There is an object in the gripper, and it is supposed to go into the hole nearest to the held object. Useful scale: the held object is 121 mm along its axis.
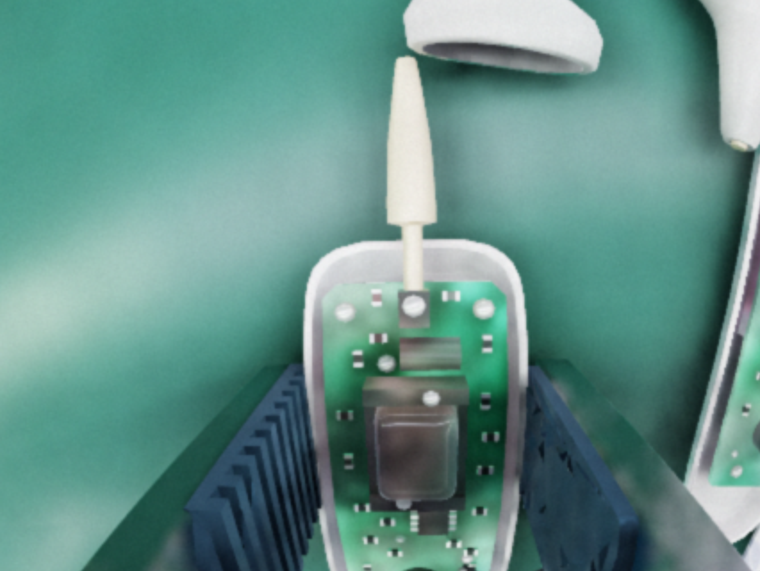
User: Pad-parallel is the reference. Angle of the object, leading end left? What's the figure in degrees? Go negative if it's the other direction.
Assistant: 0
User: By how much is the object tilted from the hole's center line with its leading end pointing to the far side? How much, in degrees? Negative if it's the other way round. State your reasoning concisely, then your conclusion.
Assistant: If it were straight, the object would be seen about 73° from end-on
It's seen about 67° from end-on
Its tail end leans 73 - 67 = 6° to the near side, so its leading end points to the far side
So: 6
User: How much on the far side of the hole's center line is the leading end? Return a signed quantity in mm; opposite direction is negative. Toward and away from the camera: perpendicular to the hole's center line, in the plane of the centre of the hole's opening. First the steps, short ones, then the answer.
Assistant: Leading end at (406, 60), hole at (504, 56)
Gap along the axis ≈ 0.9 mm
Pushed straight in, it lands at (406, 54)
Its miss has a component of 5.2 px to the far side
Scale that way ≈ 2.1 px/mm
Offset = 5.2 / 2.1 = 2.5 mm
So: 2.5
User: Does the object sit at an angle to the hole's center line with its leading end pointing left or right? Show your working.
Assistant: Leading end at (406, 60)
50 mm back along its center line: (416, 396)
If it were straight, that would be at (389, 383)
The difference has a component of 29.9 px right
At about 6.42 px/mm, that's 29.9 / 6.42 = 4.7 mm
Its tail end leans asin(4.7 / 50) = 5° that way, so its leading end points left
So: Left
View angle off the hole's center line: 71°
